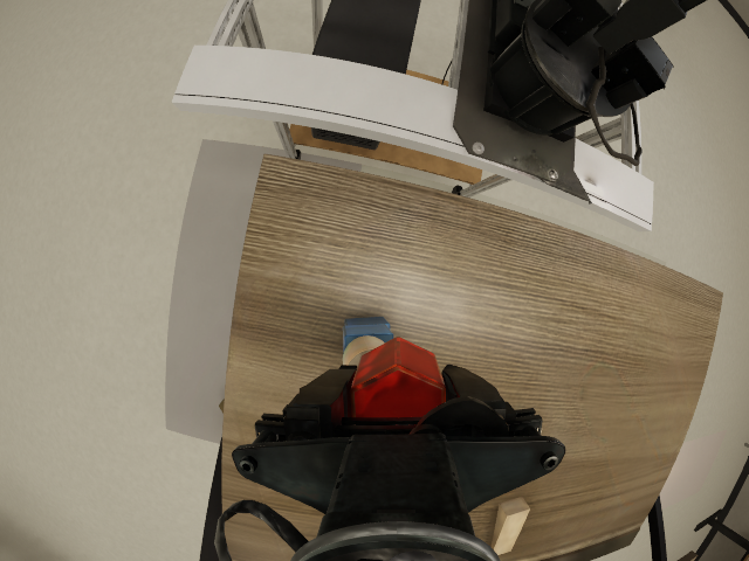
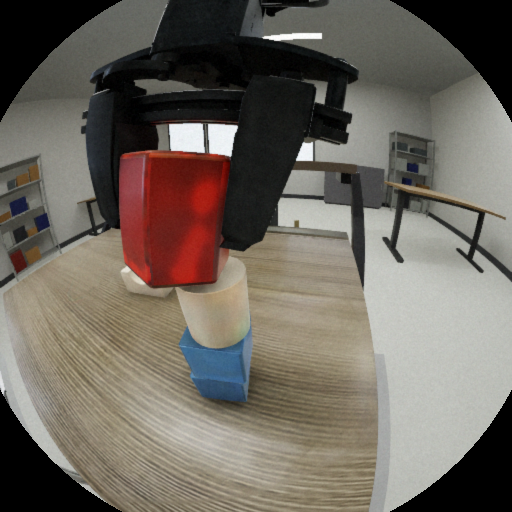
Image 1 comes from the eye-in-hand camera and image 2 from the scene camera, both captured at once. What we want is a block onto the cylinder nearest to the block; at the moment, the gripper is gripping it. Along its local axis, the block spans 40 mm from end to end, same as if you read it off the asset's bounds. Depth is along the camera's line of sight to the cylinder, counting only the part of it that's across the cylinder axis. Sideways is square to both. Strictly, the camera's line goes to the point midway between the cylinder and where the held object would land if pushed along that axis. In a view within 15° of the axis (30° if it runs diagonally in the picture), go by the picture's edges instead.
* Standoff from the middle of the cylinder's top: 4.3 mm
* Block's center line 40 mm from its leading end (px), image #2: (182, 154)
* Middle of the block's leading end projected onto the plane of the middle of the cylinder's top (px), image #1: (396, 371)
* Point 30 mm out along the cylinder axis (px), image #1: (382, 399)
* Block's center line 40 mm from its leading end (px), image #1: (397, 411)
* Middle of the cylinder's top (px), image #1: (373, 375)
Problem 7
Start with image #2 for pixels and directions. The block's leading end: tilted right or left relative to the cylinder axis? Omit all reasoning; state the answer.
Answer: Left
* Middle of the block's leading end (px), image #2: (177, 262)
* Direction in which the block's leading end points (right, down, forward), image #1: [0.06, -0.12, 0.99]
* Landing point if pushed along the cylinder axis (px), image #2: (179, 272)
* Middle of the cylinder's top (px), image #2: (208, 270)
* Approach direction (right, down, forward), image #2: [0.04, 0.89, 0.45]
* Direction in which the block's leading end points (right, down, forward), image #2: [-0.16, 0.90, 0.41]
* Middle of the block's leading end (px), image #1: (397, 373)
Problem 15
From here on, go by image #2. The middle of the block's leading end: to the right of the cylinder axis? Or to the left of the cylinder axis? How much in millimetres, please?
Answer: Left, 11.4 mm
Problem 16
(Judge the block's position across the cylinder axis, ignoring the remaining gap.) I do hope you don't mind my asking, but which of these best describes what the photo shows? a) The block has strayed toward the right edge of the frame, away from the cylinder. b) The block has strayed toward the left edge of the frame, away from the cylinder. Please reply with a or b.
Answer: b
